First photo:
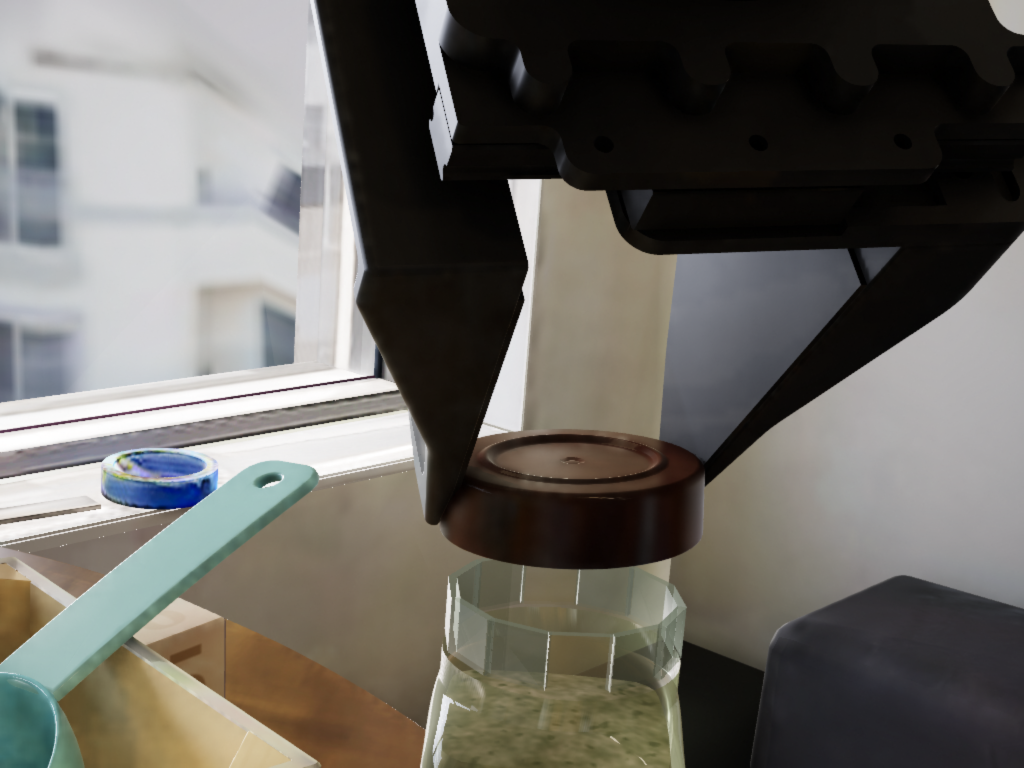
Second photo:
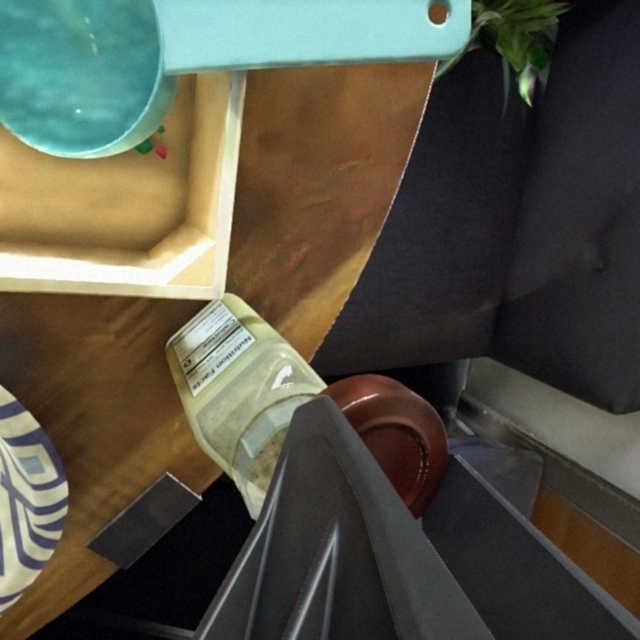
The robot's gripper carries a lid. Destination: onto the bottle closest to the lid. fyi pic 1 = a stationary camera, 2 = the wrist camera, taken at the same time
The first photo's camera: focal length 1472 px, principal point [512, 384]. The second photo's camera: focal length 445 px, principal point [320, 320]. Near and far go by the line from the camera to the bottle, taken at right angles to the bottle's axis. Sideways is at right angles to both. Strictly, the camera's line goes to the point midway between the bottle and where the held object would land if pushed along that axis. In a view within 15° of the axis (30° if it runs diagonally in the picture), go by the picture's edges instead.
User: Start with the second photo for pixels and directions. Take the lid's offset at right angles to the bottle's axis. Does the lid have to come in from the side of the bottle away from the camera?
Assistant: No
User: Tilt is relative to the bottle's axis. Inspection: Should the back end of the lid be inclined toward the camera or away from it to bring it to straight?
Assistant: The back end should be inclined 3.7° away from the camera.
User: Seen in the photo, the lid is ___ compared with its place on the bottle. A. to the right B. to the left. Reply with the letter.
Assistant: A
